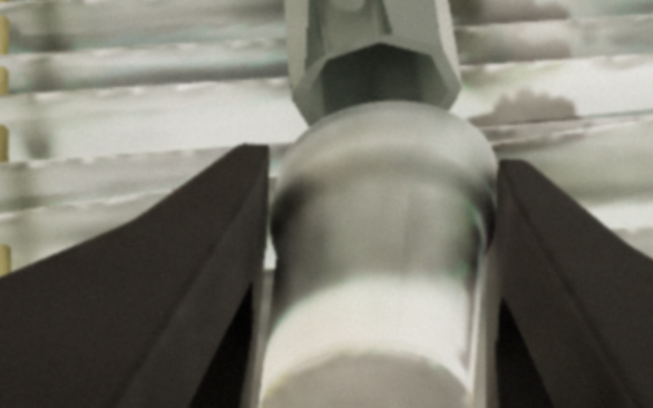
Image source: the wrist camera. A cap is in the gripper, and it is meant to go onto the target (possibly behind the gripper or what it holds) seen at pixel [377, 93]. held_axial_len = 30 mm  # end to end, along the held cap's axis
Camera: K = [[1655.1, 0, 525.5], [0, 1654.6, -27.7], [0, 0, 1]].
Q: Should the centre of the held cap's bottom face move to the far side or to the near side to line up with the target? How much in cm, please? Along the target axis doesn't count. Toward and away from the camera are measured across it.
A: near side, 0.26 cm
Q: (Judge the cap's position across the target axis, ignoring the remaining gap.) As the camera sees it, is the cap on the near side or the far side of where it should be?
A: the far side
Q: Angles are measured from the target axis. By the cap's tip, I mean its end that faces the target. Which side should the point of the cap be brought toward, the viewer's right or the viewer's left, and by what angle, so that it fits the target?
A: The viewer's left, 9°
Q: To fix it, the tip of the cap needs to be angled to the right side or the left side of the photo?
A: It needs to be angled to the left side.
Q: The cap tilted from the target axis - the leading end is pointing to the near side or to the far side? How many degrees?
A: far side, 6°
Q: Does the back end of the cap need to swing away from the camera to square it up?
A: Yes
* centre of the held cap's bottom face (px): [388, 175]
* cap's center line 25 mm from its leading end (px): [369, 374]
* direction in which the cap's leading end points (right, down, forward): [0.00, -0.60, 0.80]
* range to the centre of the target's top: 17.0 cm
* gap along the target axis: 0.87 cm
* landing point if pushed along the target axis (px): [379, 111]
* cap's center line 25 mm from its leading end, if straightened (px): [416, 389]
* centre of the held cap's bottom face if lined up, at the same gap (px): [386, 157]
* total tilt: 11°
